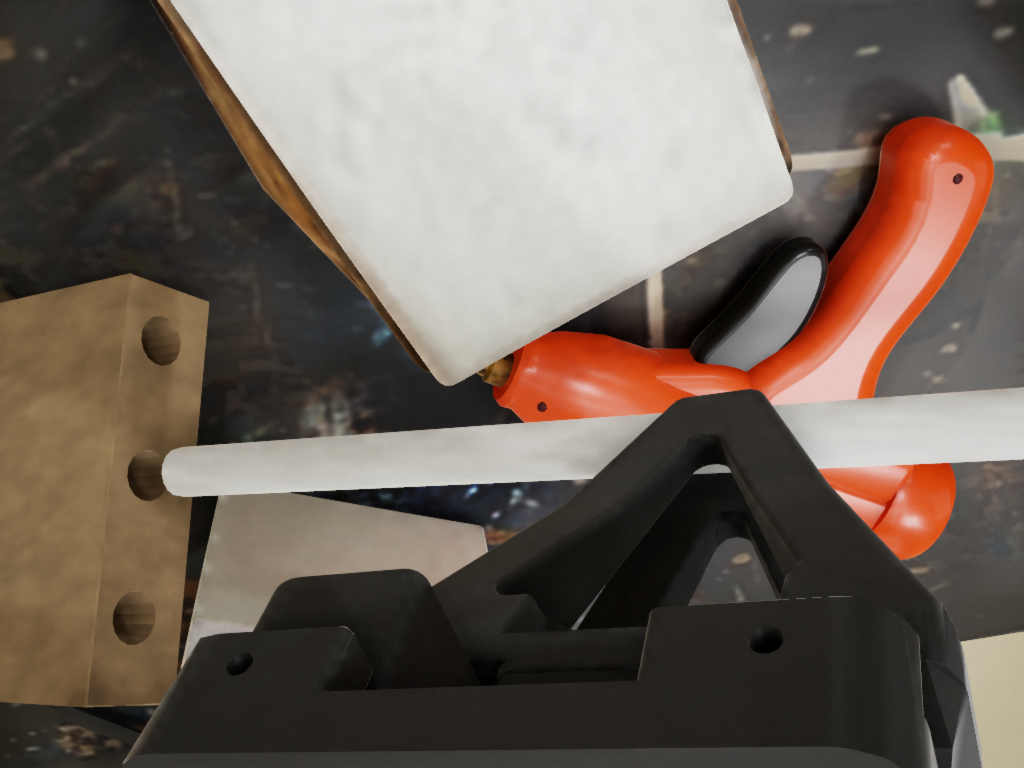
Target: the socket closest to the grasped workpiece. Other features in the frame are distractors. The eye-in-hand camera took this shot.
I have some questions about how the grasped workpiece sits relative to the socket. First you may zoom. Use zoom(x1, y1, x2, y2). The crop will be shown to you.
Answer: zoom(40, 360, 310, 630)
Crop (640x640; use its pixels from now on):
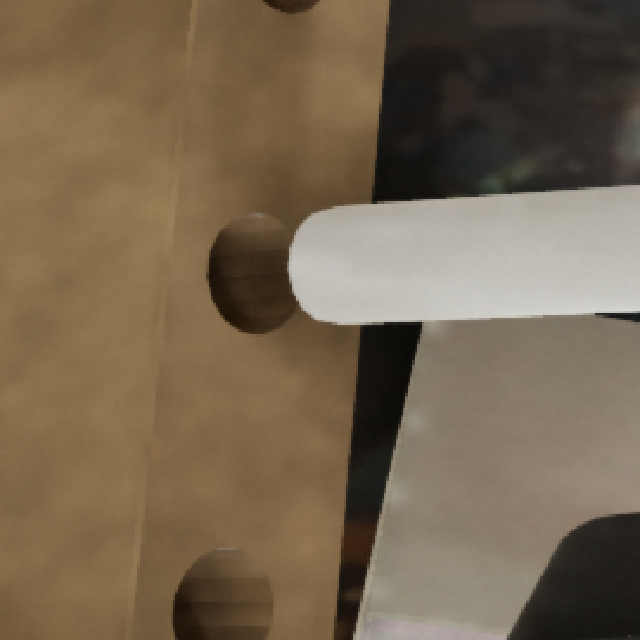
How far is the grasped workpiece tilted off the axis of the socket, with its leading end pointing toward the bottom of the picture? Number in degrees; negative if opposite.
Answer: -1
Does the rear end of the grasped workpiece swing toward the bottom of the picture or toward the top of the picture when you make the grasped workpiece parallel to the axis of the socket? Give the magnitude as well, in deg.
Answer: up, 1°
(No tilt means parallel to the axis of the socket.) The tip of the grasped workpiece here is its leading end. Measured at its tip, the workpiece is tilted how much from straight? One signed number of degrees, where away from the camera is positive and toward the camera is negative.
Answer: -4°
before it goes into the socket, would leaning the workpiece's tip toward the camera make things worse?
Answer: yes
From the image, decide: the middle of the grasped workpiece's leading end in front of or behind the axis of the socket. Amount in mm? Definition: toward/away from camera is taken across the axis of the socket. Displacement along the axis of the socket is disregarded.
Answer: in front, 0.2 mm
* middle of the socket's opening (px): (256, 273)
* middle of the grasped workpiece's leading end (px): (329, 265)
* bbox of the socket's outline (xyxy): [207, 212, 304, 335]
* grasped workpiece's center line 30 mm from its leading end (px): (601, 250)
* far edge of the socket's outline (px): (304, 269)
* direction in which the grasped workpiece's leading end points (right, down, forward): [-0.89, 0.08, 0.45]
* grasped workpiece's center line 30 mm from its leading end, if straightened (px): (584, 242)
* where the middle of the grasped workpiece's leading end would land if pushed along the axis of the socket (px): (255, 272)
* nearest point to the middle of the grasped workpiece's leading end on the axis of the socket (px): (331, 266)
